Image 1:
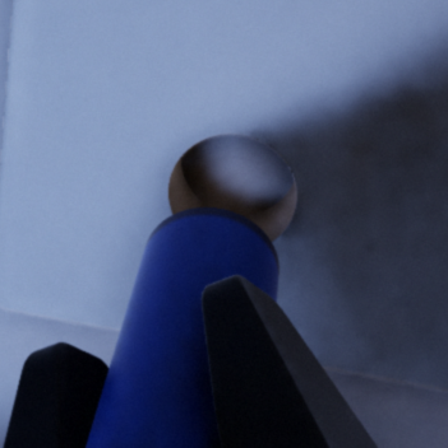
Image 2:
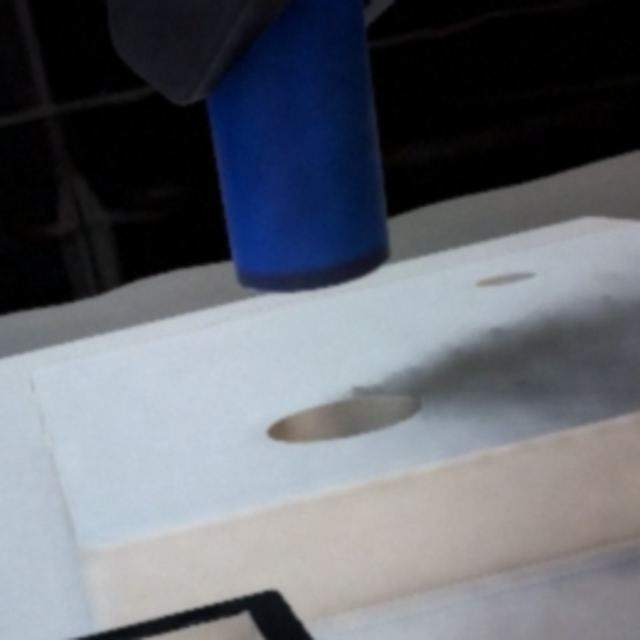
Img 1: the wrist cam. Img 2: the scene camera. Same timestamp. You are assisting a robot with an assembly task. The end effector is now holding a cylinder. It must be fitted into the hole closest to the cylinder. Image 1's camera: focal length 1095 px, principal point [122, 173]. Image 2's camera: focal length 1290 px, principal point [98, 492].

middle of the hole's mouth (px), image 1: [232, 195]
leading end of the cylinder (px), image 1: [210, 263]
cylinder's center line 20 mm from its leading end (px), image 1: [190, 368]
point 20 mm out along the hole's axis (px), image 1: [219, 257]
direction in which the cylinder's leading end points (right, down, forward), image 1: [0.18, -0.47, 0.87]
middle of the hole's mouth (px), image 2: [342, 417]
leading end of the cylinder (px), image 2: [313, 269]
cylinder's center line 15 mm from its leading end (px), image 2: [292, 125]
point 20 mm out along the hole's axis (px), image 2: [310, 237]
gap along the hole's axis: 17.0 mm
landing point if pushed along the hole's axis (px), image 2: [341, 423]
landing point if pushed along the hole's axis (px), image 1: [222, 210]
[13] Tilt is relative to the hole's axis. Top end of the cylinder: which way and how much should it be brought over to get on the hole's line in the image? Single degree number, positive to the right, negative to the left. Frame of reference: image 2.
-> -2°
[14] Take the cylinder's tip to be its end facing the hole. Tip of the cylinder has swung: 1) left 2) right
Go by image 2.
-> 1
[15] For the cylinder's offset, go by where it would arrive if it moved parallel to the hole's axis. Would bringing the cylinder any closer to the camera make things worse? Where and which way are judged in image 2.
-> Yes
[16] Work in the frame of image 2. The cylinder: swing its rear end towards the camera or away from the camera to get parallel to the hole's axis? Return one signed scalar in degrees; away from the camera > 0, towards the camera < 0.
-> +8
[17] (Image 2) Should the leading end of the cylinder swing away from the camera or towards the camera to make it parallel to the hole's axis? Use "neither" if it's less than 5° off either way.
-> towards
